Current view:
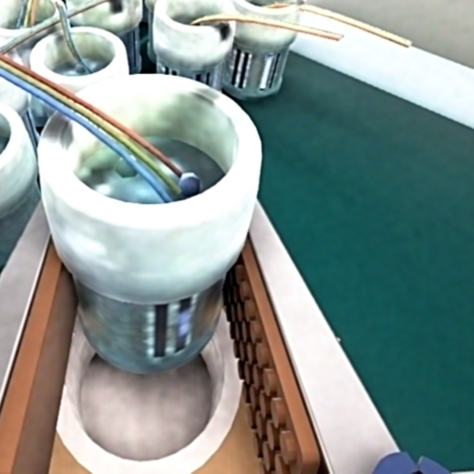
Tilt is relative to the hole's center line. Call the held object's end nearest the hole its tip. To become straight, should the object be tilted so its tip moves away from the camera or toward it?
It should be tilted so its tip moves away from the camera.
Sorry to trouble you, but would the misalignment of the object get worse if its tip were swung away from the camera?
No
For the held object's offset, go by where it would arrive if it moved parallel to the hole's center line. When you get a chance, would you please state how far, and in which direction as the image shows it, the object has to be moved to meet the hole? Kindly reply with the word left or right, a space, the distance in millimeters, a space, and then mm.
left 1.3 mm
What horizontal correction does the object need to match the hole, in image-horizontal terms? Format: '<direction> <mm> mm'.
left 1.3 mm
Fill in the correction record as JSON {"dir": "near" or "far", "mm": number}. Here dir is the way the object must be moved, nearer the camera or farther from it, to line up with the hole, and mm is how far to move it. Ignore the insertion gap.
{"dir": "near", "mm": 12.7}
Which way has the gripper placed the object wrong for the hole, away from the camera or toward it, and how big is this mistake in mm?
Away from the camera, 12.7 mm.
